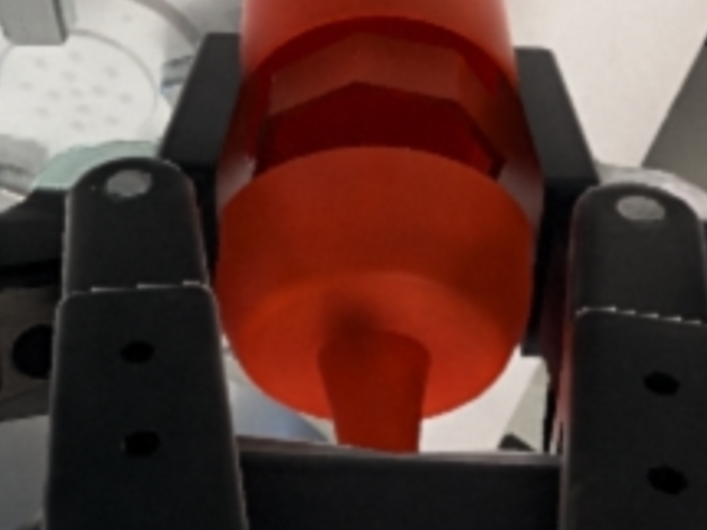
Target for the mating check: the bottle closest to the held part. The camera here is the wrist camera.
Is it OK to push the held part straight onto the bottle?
Yes. It's lined up and straight, so push it straight on.
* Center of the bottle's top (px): x=375, y=171
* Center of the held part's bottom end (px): x=371, y=254
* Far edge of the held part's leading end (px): x=368, y=347
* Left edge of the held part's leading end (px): x=210, y=251
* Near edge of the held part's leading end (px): x=375, y=143
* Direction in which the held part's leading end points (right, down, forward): [0.04, -0.68, 0.74]
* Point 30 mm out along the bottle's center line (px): x=368, y=408
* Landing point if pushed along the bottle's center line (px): x=374, y=180
